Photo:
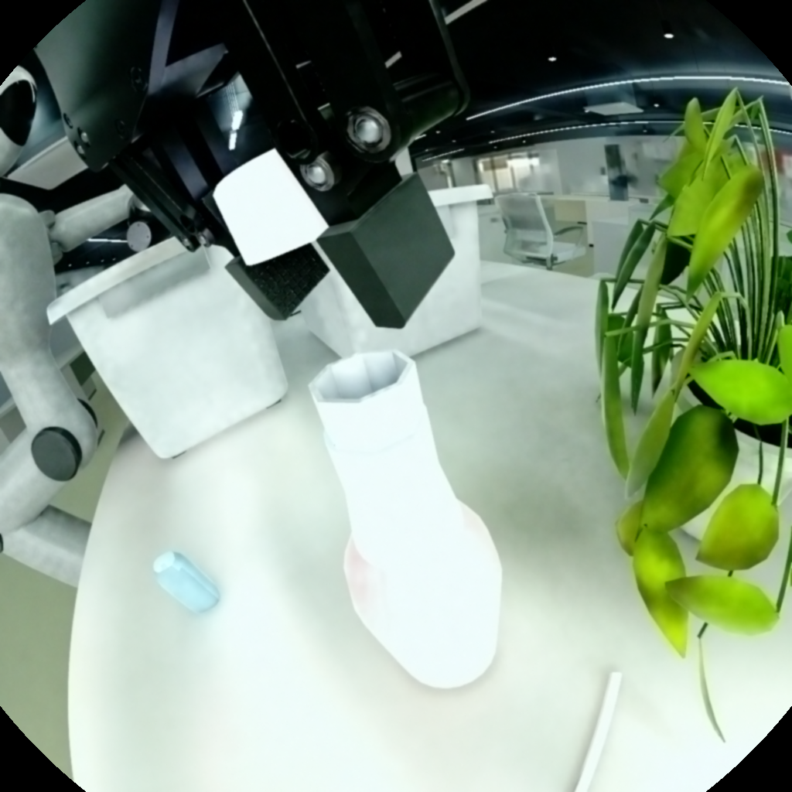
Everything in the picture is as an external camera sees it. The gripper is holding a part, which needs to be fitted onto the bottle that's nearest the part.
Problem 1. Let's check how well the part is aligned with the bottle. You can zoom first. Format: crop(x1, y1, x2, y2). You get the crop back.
crop(140, 50, 550, 460)
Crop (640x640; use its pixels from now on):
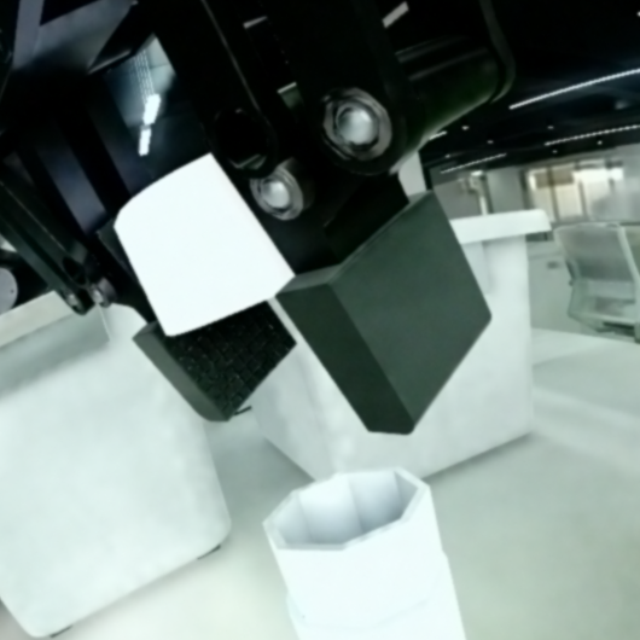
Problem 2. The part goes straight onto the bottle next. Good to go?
Not yet. Tilt the part's top 7° right and 4° away from the camera, pivoting on its bottom. Then push it straight on.
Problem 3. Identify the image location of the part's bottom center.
[277, 280]
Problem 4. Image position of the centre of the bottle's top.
[343, 504]
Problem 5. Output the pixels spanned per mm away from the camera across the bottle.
3.1
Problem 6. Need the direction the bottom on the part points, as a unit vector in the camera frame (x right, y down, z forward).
[0.31, 0.75, 0.58]
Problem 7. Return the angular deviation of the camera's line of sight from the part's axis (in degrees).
85°
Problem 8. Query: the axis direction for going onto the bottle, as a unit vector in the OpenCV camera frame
[0.20, 0.83, 0.52]
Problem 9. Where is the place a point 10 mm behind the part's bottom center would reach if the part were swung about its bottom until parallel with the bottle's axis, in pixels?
[257, 205]
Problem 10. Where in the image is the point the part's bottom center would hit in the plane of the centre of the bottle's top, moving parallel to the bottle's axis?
[340, 505]
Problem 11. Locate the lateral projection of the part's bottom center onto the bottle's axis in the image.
[280, 279]
